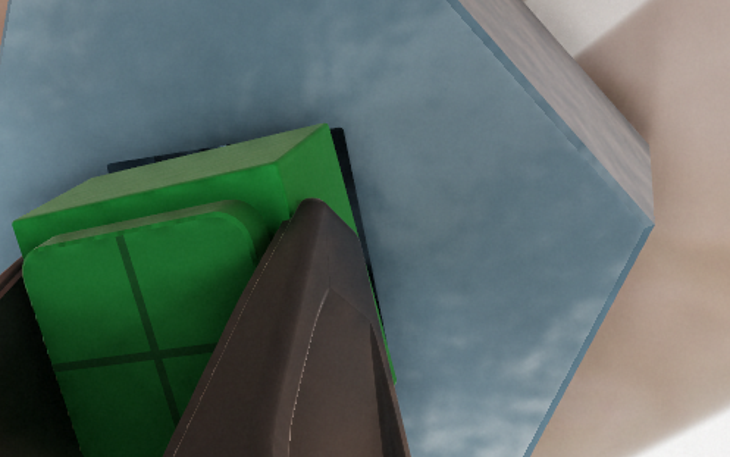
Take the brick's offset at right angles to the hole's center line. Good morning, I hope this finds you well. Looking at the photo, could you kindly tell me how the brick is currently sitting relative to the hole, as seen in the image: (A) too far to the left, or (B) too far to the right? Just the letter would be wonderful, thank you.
B

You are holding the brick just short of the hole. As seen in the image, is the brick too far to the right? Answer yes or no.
Yes

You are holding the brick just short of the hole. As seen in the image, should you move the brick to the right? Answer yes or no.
No

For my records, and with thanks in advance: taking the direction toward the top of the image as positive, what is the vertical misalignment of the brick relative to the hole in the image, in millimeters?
+2.9 mm

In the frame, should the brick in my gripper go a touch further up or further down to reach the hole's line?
down

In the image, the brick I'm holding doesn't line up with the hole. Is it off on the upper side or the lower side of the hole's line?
upper

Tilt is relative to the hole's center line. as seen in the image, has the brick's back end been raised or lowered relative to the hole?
it's been raised.

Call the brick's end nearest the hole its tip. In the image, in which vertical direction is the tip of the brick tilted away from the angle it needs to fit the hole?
Down

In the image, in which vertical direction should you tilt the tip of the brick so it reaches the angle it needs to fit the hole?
Up

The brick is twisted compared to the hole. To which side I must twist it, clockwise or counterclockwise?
Clockwise
